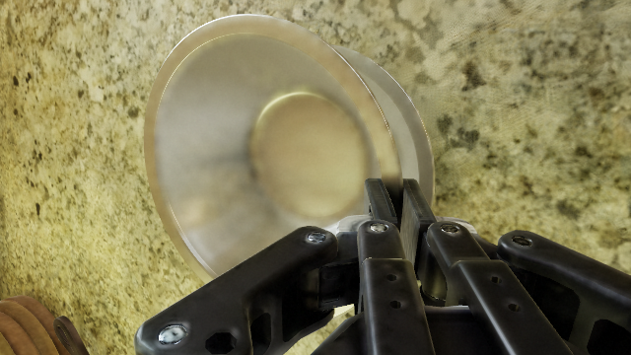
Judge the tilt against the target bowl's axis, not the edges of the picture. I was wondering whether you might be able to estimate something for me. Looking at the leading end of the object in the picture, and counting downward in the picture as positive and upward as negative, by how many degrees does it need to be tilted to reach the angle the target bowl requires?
+5°
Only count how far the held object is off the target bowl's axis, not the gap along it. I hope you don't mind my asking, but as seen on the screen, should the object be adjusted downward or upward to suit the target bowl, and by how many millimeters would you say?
Downward, 8 mm
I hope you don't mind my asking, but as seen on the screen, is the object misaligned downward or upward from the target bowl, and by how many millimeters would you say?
Upward, 8 mm
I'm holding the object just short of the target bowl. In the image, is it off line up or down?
up
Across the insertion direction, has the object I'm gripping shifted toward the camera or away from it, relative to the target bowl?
It has shifted toward the camera.
